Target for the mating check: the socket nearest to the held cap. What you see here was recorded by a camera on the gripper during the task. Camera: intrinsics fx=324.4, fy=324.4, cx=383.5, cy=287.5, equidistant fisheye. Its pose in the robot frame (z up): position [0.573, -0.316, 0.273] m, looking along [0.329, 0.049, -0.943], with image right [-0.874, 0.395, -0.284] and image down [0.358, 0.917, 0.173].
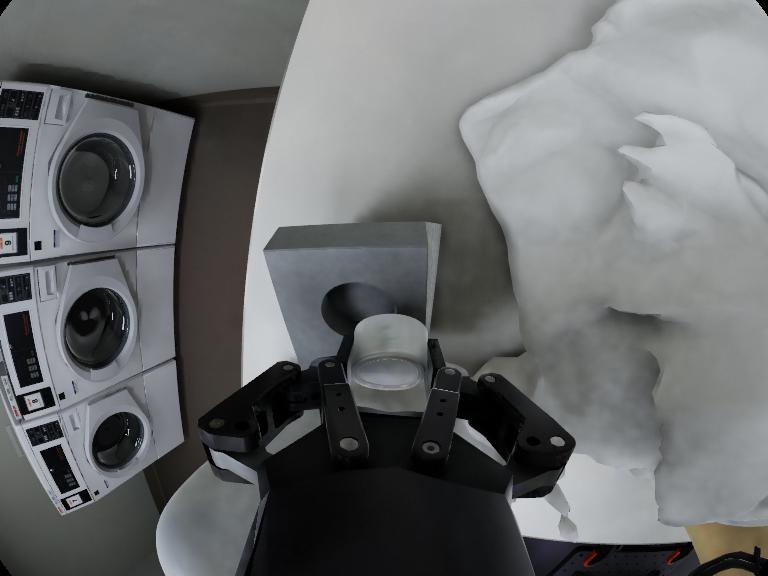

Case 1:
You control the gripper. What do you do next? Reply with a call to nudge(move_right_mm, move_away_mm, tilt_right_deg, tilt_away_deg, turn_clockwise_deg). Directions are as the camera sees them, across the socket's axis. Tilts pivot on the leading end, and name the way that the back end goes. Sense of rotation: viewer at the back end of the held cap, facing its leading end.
nudge(-20.5, -10.4, -1, -9, 0)
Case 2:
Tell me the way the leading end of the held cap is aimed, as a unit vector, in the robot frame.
[-0.08, -0.61, -0.79]
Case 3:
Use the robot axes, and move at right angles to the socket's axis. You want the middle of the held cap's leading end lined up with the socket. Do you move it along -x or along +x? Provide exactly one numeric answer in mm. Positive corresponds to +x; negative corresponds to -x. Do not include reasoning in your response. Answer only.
11
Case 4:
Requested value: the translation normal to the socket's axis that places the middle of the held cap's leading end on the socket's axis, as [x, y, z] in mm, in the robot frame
[11.1, -17.5, 10.0]
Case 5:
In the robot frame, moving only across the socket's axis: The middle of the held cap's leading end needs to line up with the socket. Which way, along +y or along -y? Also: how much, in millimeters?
-y, 18 mm
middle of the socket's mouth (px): x=358, y=313
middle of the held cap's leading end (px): x=391, y=336
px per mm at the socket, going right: 1.7
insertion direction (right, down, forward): [0.05, -0.60, 0.80]
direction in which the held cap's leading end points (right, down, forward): [0.05, -0.73, 0.68]
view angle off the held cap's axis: 55.2°
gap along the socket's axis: 6 mm
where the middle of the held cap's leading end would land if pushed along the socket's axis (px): x=391, y=329
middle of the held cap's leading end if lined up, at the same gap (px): x=357, y=319
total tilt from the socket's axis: 9.5°
